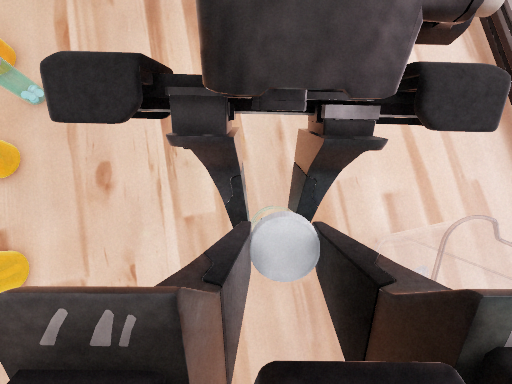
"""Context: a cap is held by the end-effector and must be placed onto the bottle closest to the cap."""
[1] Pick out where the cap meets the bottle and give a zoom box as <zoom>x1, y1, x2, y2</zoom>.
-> <zoom>210, 160, 340, 290</zoom>
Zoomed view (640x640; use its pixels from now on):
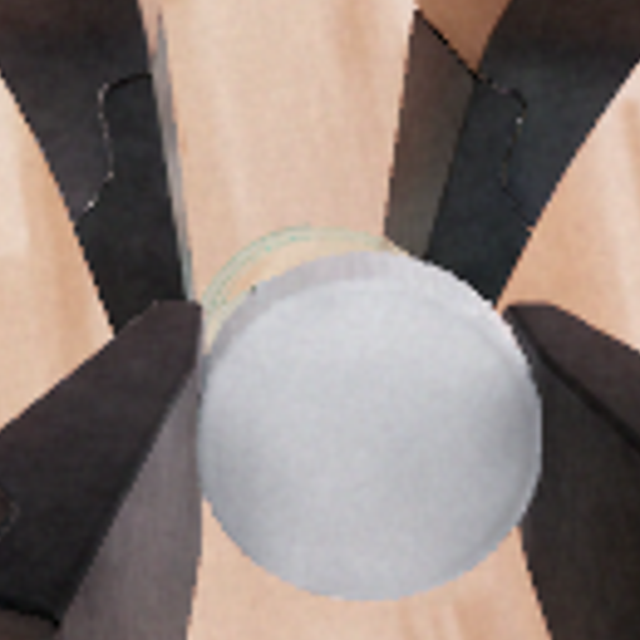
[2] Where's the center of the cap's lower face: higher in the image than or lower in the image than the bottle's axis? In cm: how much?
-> 0.4 cm lower
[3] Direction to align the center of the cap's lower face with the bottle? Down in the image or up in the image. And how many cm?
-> 0.4 cm up
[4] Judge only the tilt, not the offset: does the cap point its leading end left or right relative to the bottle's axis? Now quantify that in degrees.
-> 4° right
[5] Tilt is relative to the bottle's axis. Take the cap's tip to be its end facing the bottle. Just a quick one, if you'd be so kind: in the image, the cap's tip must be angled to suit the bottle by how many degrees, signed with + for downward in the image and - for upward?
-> +22°
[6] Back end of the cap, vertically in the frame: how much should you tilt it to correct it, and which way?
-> 22°, up
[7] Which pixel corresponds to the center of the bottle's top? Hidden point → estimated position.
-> (331, 358)
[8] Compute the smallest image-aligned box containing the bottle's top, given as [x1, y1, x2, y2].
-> [201, 228, 461, 492]
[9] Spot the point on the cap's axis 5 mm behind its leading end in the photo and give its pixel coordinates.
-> (366, 436)
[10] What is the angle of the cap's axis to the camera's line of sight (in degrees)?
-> 24
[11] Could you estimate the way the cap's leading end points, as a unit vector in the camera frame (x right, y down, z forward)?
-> [0.03, -0.22, 0.98]
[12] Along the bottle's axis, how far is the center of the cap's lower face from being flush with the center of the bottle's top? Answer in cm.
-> Can't tell exactly from nearly end-on: roughly 0 to 1.1 cm. A look from the side would help.
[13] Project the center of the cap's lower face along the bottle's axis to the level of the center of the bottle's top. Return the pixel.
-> (346, 406)
